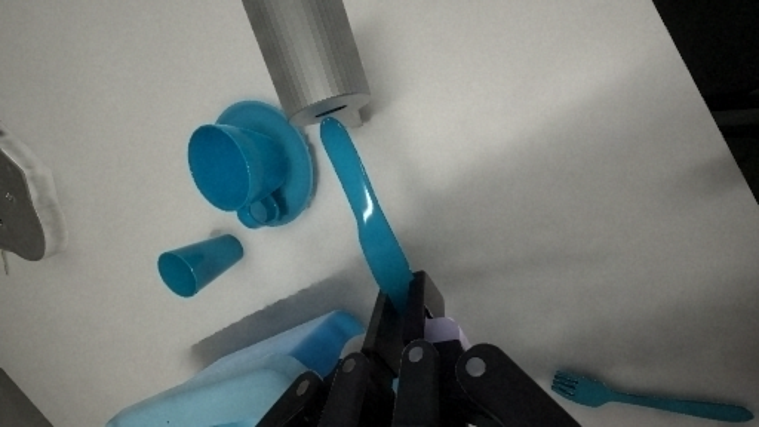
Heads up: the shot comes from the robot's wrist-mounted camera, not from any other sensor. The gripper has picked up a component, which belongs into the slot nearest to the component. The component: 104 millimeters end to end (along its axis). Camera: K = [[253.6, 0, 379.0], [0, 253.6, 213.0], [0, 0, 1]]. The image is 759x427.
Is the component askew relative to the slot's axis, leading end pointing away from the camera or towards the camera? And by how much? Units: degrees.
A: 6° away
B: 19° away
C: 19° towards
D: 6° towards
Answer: A
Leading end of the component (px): [326, 118]
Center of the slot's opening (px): [330, 111]
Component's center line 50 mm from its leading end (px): [374, 226]
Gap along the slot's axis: 2 mm
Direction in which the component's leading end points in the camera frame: [-0.40, -0.91, -0.11]
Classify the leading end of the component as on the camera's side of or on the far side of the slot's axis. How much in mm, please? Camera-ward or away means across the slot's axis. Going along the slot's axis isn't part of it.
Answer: Can't tell exactly from this view: probably between 5 mm to the camera's side and 7 mm to the far side. A closer look or another angle would help.
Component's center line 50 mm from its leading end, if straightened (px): [364, 228]
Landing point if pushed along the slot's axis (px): [324, 113]
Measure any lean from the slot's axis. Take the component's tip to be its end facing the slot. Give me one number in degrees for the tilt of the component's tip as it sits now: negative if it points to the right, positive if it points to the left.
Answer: +5°
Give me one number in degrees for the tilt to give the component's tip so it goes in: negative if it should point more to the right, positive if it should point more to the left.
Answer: -5°
